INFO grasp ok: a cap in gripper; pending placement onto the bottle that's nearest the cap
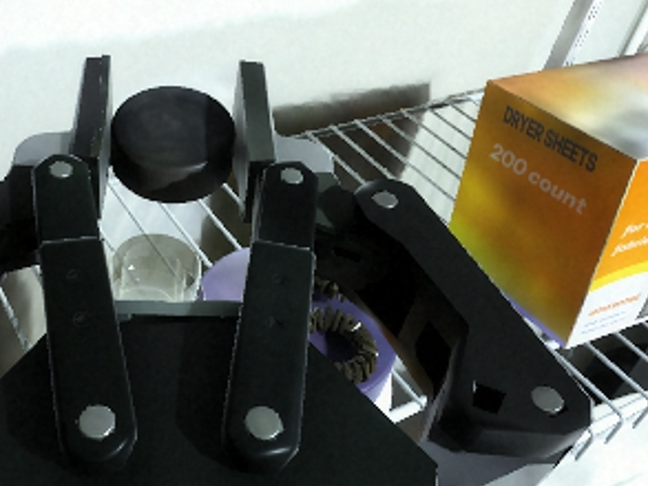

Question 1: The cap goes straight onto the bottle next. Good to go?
No. Swing the cap's top 3.5 degrees right and 10.2 degrees farther from the camera, pivoting on its bottom. Move the cap 2.0 mm closer to the camera. Then slide it straight on.

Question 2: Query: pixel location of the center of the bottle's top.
(156, 261)

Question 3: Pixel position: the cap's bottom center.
(171, 158)

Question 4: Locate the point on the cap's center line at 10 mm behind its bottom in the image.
(173, 128)

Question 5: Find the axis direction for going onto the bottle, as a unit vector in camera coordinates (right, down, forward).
[-0.12, 0.80, 0.59]

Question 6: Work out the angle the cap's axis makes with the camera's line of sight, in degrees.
44.2 degrees

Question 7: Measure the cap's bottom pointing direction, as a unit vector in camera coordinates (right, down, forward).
[-0.04, 0.69, 0.72]

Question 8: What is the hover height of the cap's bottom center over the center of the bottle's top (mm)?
33.2 mm

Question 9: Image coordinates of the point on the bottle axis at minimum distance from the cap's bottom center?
(170, 163)

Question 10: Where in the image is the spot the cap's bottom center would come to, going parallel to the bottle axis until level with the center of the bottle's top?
(157, 256)
